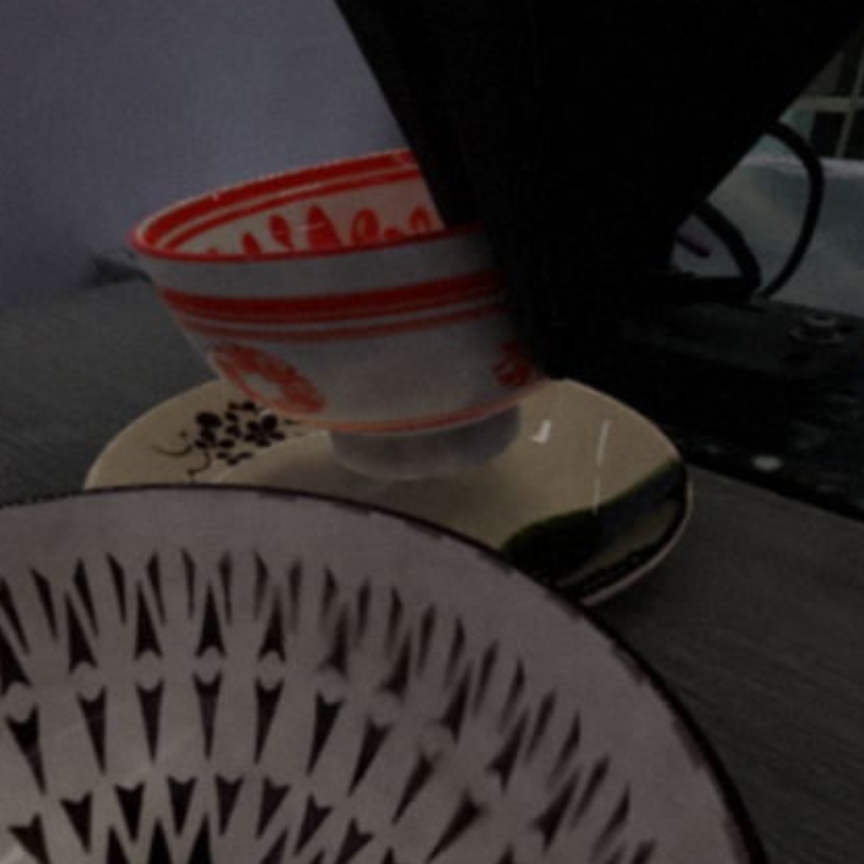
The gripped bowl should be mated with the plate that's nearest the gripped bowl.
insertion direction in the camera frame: [0.02, 0.81, 0.58]

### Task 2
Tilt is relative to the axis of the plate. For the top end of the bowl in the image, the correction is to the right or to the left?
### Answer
right
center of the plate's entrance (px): [383, 454]
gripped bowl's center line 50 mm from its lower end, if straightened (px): [429, 229]
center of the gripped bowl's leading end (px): [426, 437]

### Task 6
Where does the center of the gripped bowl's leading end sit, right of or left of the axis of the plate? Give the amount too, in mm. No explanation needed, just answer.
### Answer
right, 11 mm

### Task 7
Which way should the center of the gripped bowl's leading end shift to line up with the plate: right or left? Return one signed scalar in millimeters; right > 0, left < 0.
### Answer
-11
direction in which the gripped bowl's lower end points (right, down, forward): [0.15, 0.81, 0.56]
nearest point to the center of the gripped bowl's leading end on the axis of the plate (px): [383, 439]
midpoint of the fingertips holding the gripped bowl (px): [498, 346]
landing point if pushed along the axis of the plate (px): [426, 452]
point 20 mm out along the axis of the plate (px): [381, 380]
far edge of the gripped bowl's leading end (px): [424, 401]
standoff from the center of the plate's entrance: 4 mm
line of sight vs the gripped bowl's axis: 66°
